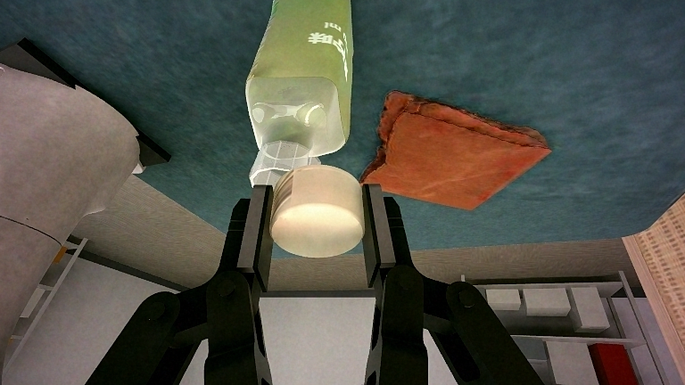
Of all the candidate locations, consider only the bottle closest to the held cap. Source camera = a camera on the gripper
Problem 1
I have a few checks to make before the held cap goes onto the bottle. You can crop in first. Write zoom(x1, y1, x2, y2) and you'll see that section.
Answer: zoom(220, 30, 470, 280)
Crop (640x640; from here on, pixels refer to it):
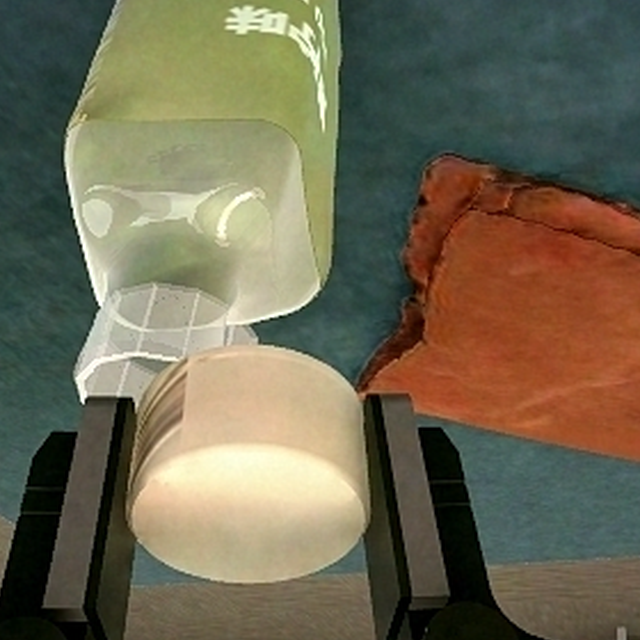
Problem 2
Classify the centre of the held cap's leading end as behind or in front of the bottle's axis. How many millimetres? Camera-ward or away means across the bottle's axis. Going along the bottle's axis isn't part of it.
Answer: 15 mm in front
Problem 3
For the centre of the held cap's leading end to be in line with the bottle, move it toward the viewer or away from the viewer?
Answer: Away
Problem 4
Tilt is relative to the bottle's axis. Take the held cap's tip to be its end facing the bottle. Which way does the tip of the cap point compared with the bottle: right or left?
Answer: Left
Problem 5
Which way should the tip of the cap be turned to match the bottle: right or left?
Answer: Right
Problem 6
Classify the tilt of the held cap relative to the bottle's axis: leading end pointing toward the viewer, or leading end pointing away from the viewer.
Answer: Away
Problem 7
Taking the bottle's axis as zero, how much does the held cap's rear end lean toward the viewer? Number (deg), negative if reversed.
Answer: 10.7
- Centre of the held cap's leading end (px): (251, 427)
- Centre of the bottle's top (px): (162, 404)
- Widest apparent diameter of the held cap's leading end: 227 px
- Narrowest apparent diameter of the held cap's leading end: 148 px
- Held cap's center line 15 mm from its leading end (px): (250, 498)
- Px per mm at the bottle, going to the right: 5.3
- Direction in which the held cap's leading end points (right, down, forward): [-0.04, -0.75, 0.66]
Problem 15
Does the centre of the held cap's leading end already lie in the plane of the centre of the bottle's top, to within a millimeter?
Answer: No
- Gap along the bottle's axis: 10 mm
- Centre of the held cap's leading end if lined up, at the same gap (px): (151, 449)
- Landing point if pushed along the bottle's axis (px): (259, 379)
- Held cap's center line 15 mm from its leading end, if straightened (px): (238, 506)
